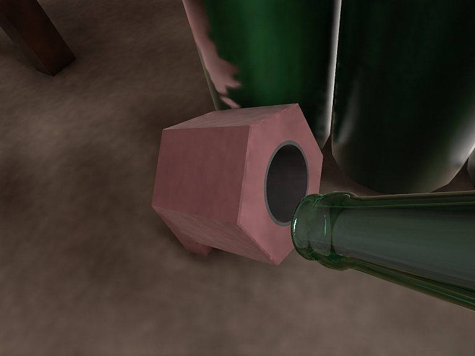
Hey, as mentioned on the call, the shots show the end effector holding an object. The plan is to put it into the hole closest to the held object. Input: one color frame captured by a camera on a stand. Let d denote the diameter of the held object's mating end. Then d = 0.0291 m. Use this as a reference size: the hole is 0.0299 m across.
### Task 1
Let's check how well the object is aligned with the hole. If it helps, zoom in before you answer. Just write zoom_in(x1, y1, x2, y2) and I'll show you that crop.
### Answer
zoom_in(210, 96, 470, 356)
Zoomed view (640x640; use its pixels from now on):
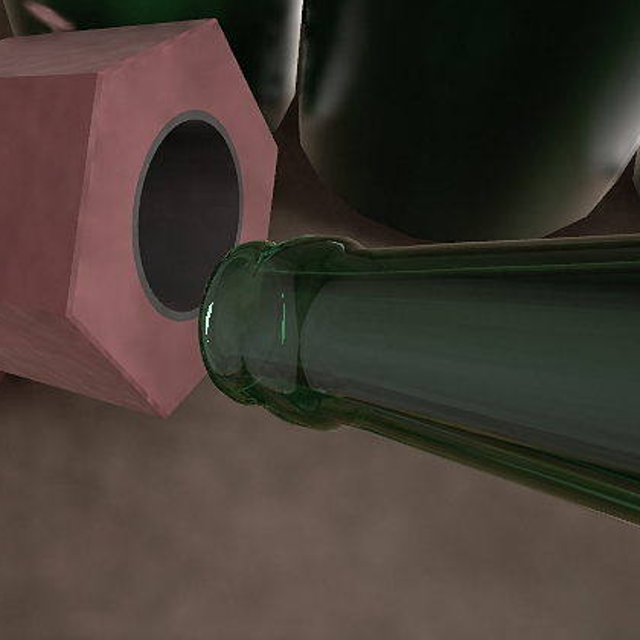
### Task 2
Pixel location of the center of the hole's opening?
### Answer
(193, 216)
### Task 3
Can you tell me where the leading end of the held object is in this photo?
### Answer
(243, 319)
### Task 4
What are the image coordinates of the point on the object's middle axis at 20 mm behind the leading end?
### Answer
(358, 336)
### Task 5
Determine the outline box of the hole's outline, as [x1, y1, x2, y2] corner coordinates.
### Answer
[137, 119, 239, 312]
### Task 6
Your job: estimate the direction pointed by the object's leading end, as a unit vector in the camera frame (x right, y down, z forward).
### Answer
[-0.67, -0.01, 0.74]
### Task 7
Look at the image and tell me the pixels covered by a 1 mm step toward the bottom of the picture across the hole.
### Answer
6.4
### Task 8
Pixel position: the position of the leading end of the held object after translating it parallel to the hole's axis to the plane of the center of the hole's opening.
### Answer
(223, 316)
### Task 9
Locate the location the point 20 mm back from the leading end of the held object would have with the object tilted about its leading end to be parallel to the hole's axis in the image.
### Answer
(366, 342)
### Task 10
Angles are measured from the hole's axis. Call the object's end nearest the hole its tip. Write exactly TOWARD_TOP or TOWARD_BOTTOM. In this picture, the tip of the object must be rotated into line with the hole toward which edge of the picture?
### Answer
TOWARD_TOP
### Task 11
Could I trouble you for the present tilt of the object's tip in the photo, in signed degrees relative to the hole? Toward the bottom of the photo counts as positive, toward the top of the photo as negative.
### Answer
+2.3°
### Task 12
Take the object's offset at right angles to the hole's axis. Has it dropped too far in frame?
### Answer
Yes
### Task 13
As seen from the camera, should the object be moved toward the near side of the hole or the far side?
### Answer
near
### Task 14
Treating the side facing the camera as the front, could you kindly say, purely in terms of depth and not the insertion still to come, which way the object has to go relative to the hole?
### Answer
Toward the front
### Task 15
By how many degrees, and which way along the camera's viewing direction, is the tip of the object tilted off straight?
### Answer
8.3° away from the camera
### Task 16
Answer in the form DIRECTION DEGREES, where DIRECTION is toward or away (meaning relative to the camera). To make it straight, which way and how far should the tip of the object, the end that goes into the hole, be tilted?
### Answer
toward 8.3
